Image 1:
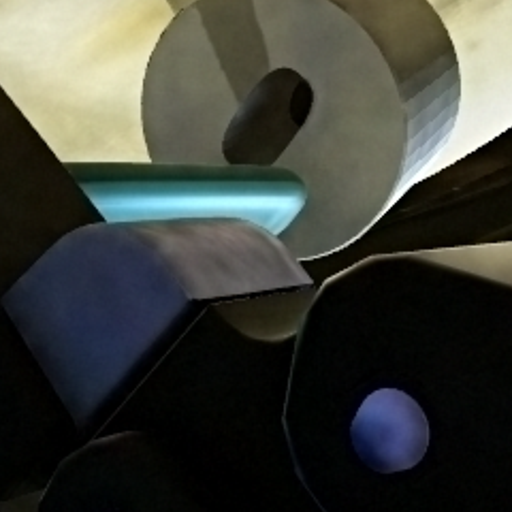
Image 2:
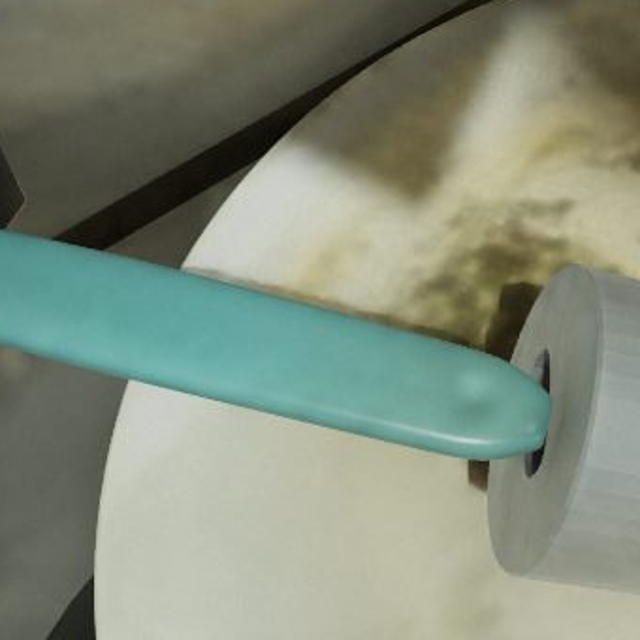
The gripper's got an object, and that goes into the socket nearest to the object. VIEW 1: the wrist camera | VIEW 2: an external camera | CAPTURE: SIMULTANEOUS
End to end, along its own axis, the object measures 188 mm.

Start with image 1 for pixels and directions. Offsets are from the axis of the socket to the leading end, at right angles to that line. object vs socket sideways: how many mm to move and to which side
4.8 mm, left
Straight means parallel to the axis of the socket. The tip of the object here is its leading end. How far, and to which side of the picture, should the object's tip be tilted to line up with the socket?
4° to the left
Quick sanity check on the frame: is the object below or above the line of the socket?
Below
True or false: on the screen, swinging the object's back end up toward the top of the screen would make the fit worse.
True
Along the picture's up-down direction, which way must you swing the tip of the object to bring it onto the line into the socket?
Upward
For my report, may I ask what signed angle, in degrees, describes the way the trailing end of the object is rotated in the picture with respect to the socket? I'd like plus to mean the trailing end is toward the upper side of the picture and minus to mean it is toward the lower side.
+15°
